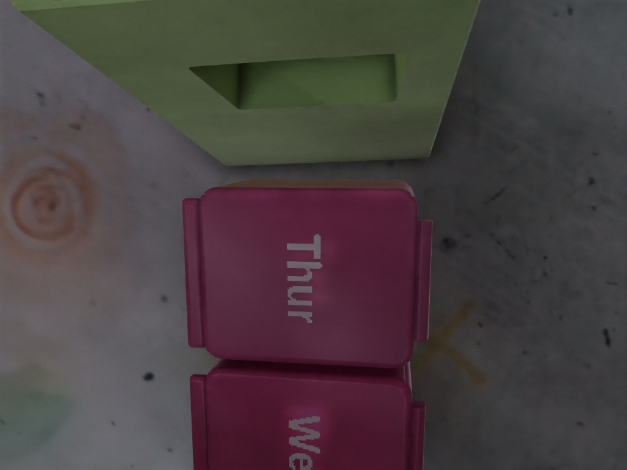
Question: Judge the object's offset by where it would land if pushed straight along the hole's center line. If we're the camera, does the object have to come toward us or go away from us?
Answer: away from us

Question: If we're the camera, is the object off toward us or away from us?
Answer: toward us

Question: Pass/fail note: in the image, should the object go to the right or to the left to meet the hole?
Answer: To the left

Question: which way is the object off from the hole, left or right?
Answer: right

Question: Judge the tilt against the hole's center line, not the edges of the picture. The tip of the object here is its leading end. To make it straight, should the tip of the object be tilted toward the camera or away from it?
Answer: The tip should be tilted 15° away from the camera.

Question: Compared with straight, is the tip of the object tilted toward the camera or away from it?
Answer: The tip is tilted 15° toward the camera.
